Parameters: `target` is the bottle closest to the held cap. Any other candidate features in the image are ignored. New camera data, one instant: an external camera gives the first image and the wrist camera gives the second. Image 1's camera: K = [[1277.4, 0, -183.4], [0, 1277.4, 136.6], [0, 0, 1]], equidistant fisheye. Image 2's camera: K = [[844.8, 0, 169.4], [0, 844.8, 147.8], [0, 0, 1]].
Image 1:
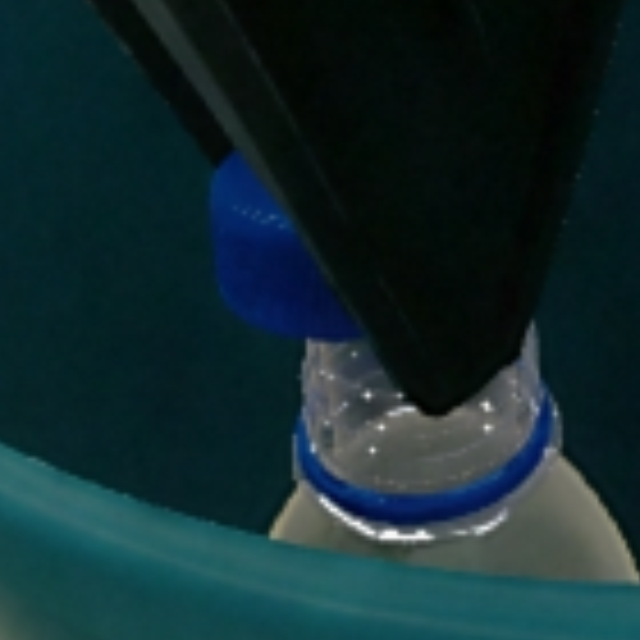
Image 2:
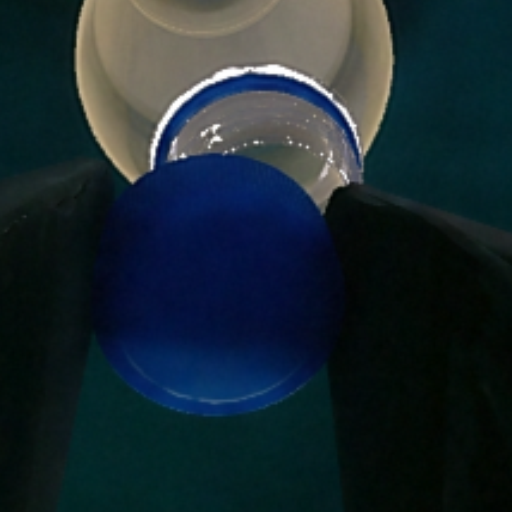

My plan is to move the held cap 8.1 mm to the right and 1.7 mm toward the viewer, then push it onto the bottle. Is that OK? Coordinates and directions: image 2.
No. Tilt the held cap's tail end 4.8° away from the viewer, pivoting on its leading end. Then make that move, and guide it straight on.
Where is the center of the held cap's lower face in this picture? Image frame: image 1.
[351, 267]
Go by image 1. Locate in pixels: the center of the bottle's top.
[415, 328]
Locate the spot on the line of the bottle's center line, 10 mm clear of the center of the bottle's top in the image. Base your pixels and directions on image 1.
[406, 251]
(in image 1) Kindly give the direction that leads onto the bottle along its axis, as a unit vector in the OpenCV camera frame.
[0.33, 0.87, 0.36]
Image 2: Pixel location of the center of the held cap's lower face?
[213, 262]
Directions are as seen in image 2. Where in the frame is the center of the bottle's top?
[268, 218]
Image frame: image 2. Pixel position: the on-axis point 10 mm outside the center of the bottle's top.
[278, 259]
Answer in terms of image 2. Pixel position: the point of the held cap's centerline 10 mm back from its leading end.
[217, 303]
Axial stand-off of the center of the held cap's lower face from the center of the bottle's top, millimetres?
5.7 mm
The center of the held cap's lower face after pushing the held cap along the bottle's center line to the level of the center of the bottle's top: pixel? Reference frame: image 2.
[210, 239]
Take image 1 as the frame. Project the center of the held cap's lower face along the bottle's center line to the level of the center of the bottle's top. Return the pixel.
[358, 308]
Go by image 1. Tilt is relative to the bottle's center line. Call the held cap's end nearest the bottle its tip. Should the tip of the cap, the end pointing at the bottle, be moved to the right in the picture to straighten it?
Yes
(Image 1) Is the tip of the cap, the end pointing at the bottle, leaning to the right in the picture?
No
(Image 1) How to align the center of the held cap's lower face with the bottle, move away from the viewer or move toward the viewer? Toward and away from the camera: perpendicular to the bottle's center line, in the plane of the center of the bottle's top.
toward
